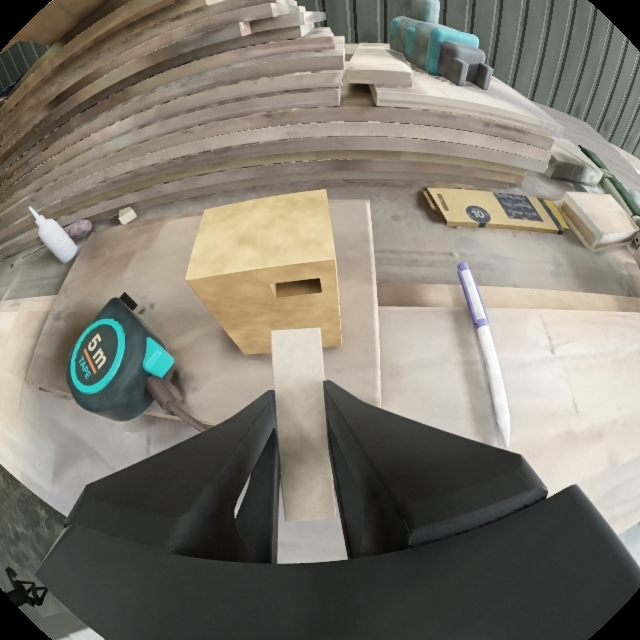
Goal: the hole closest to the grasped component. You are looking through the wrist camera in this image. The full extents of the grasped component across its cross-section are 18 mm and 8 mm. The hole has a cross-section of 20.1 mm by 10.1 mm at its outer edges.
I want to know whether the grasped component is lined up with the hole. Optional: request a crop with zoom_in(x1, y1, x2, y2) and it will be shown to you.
zoom_in(150, 210, 470, 530)
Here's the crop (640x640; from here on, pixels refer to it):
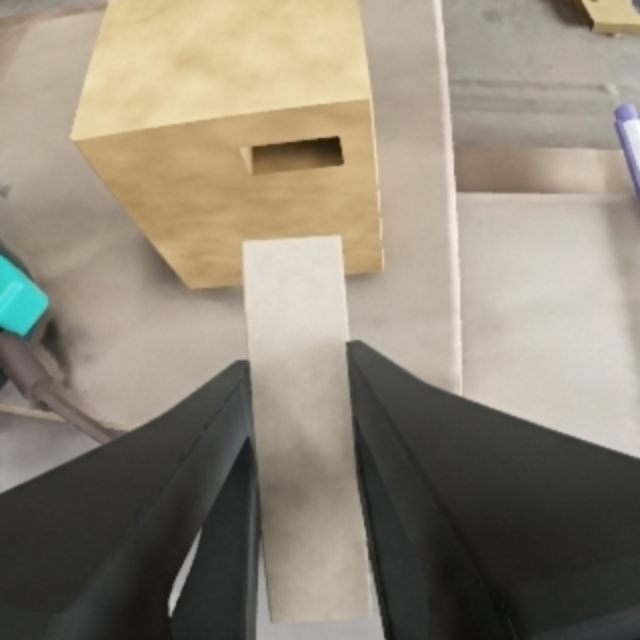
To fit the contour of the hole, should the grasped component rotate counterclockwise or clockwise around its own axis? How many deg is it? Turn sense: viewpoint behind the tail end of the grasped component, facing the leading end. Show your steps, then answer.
Across its leading end, its midline runs from (243, 245) to (339, 239)
Matched to the hole, that would run from (244, 247) to (339, 238)
So it's rolled about 7° clockwise
So: 7° counterclockwise
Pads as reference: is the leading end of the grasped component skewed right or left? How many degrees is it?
0°
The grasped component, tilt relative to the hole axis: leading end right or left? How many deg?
2° left
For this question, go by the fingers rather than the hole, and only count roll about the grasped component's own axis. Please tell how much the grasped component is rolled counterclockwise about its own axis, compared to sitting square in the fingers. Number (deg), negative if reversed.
-1
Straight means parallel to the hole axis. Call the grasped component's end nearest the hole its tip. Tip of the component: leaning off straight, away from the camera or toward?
Toward
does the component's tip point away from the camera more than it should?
no
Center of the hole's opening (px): (293, 156)
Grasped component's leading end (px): (291, 242)
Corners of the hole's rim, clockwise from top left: (239, 148), (339, 135), (344, 165), (250, 176)
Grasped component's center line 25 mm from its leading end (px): (300, 378)
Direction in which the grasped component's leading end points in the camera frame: [-0.08, -0.96, 0.28]
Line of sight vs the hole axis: 54°
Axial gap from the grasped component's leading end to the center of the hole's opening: 19.7 mm
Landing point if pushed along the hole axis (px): (289, 157)
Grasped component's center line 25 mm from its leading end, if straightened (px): (296, 373)
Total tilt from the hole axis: 13°
